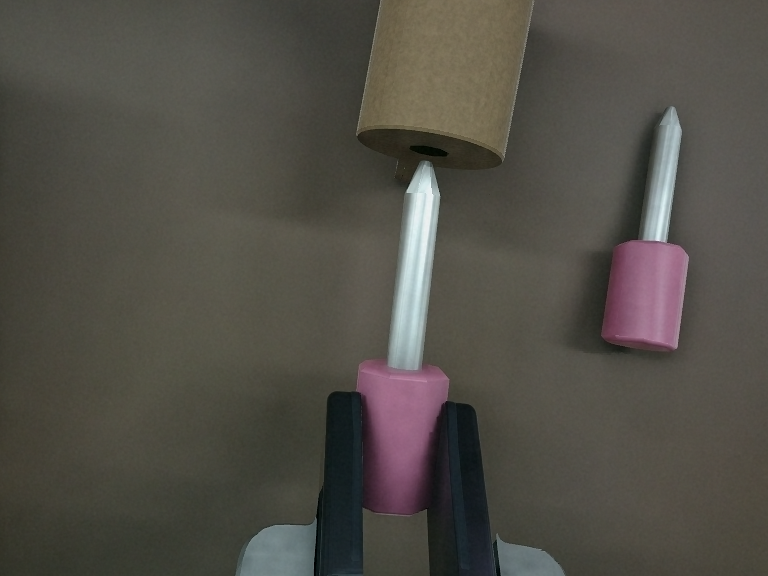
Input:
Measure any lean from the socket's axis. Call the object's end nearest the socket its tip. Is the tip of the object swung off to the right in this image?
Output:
No.

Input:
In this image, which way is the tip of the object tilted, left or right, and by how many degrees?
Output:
Left, 4 degrees
